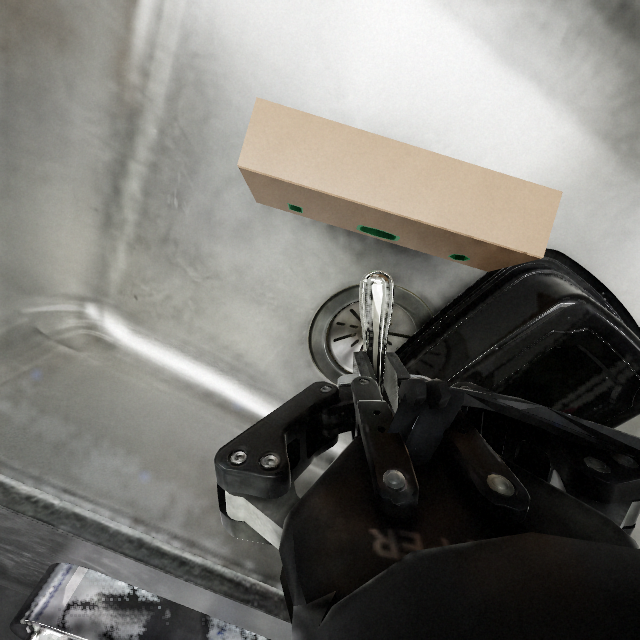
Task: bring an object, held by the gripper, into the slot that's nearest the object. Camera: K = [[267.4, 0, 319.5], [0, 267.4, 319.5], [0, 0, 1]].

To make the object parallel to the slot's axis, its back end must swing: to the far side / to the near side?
near side
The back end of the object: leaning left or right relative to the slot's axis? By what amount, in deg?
14.8° right
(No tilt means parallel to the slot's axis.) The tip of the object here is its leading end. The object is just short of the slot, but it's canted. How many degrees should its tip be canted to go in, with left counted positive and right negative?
-14.8°
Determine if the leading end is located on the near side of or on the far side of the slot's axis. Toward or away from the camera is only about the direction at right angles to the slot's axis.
far side
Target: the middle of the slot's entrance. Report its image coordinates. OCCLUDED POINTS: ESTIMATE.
(377,233)
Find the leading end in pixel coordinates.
(377,269)
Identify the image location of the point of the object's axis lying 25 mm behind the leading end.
(375,311)
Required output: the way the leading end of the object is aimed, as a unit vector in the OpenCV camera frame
[0.01, -0.99, -0.11]
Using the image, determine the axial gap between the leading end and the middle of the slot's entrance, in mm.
20
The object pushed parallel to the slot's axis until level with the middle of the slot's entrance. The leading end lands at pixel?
(386,237)
